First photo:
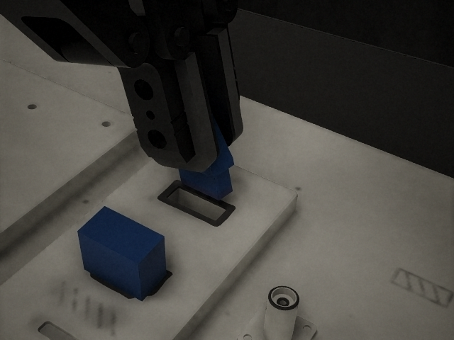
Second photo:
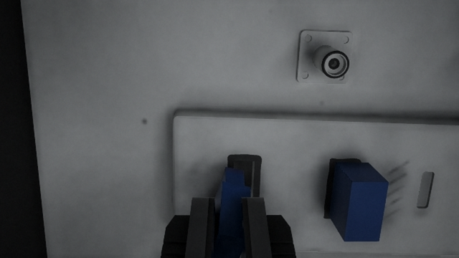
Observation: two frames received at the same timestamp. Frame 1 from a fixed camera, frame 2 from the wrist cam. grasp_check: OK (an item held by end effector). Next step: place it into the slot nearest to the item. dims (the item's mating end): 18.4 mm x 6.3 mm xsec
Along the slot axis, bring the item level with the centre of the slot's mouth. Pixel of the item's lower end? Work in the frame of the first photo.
(206, 193)
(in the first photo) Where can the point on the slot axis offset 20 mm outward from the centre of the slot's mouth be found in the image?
(198, 154)
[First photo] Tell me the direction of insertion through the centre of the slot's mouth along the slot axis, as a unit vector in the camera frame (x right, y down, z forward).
[-0.06, 0.77, 0.63]
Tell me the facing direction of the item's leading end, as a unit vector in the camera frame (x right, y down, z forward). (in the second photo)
[-0.01, -0.52, 0.85]
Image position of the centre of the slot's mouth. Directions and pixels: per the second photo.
(243, 186)
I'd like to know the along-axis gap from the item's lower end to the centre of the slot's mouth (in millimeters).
3.0 mm
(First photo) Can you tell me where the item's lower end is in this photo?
(206, 186)
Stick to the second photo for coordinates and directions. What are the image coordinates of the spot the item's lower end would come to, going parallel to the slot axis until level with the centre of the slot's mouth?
(227, 185)
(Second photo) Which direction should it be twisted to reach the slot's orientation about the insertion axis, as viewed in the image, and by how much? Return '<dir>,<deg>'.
counterclockwise,13
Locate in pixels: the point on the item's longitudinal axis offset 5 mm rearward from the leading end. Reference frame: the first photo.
(204, 174)
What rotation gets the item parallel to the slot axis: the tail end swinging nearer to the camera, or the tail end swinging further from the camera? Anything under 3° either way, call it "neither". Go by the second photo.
Nearer
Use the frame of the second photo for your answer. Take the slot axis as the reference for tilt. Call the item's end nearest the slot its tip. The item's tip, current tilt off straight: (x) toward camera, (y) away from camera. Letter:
x
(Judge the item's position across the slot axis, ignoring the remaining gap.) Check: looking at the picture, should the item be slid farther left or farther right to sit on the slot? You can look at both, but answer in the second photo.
Farther right
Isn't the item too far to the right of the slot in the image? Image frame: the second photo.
No
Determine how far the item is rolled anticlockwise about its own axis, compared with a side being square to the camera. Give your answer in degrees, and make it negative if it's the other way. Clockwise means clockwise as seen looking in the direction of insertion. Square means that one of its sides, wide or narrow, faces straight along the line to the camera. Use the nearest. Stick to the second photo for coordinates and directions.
-16
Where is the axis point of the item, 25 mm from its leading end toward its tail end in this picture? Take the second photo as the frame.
(228, 243)
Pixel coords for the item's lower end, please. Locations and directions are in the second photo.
(227, 189)
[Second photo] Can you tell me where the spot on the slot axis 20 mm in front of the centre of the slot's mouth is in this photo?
(245, 214)
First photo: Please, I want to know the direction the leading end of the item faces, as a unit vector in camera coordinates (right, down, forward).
[0.16, 0.83, 0.53]
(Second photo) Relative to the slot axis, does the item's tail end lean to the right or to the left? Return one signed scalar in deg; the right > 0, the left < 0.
0
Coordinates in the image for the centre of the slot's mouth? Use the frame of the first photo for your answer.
(196, 202)
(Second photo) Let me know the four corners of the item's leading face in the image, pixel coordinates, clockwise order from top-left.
(225, 166), (243, 170), (229, 210), (211, 207)
